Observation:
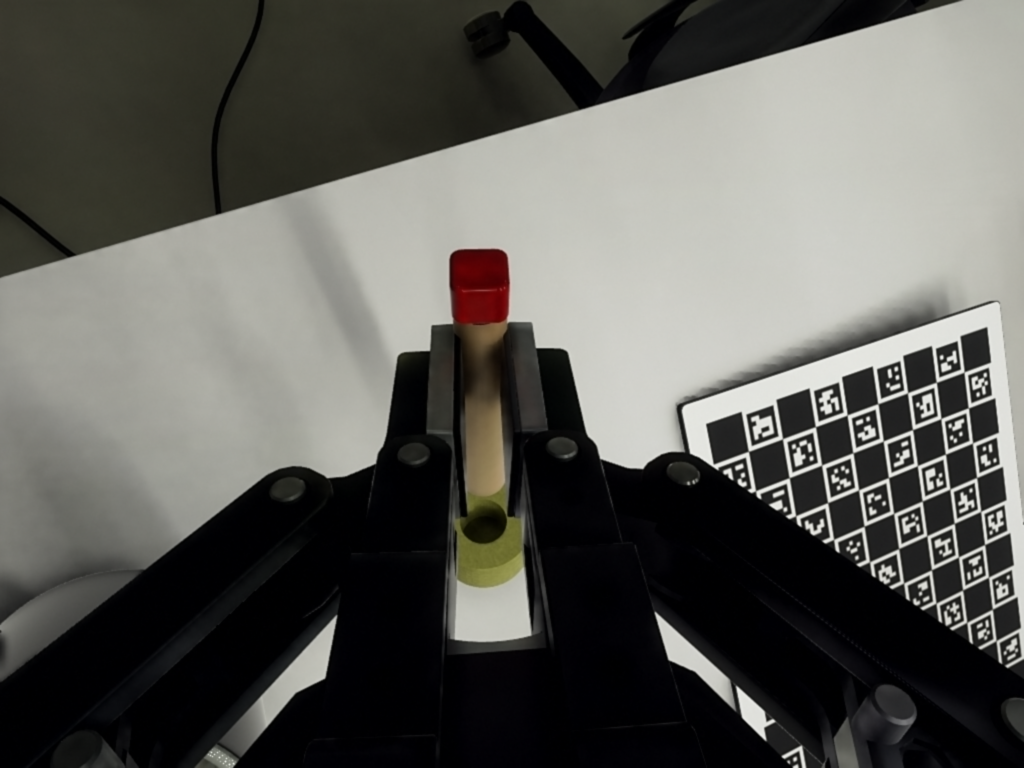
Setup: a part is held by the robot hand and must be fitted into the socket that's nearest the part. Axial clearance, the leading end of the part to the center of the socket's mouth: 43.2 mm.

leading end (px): [483, 476]
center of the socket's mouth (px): [483, 521]
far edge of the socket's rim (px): [482, 499]
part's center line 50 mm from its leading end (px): [481, 375]
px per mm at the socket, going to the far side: 2.7
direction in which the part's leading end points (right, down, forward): [-0.03, 0.57, 0.82]
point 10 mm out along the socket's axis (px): [482, 509]
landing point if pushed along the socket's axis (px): [486, 532]

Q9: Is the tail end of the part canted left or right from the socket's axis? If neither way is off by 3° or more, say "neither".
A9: neither

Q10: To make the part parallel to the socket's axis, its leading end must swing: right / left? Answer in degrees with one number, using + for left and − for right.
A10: -1

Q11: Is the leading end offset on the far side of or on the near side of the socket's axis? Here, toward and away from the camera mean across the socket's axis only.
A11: near side

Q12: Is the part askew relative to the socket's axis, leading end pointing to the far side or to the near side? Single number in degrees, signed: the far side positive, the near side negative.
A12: 0
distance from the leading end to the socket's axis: 4.4 mm
